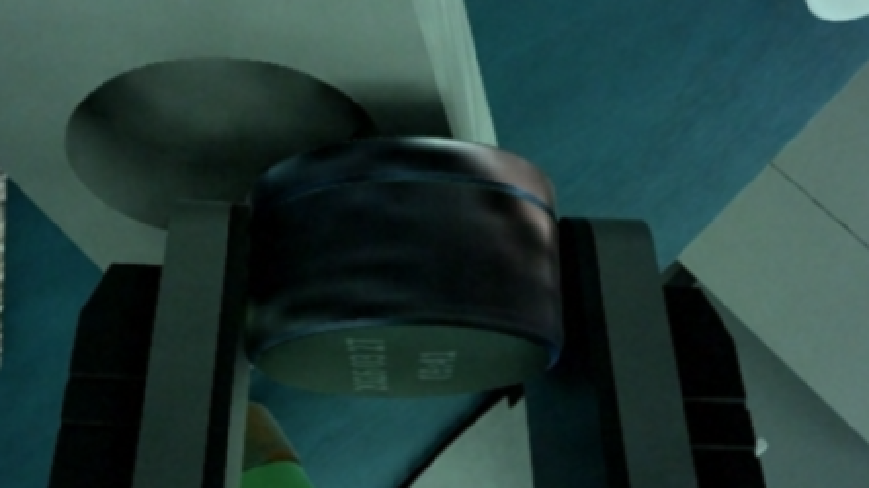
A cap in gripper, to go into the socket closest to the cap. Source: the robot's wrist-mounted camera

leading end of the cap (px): (398, 204)
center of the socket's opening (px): (226, 161)
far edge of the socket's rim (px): (235, 240)
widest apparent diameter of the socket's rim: 321 px
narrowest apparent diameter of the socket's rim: 181 px
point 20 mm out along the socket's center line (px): (215, 355)
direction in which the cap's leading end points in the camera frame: [0.01, -0.94, 0.34]
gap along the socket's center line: 0.38 cm
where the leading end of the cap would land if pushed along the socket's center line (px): (397, 170)
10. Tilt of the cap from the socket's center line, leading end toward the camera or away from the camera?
toward
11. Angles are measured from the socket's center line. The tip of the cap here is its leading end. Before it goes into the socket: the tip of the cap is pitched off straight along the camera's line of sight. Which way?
Toward the lens
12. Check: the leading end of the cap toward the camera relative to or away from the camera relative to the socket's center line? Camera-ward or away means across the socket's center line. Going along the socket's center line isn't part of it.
away
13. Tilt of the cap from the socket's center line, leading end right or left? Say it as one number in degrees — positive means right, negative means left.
0
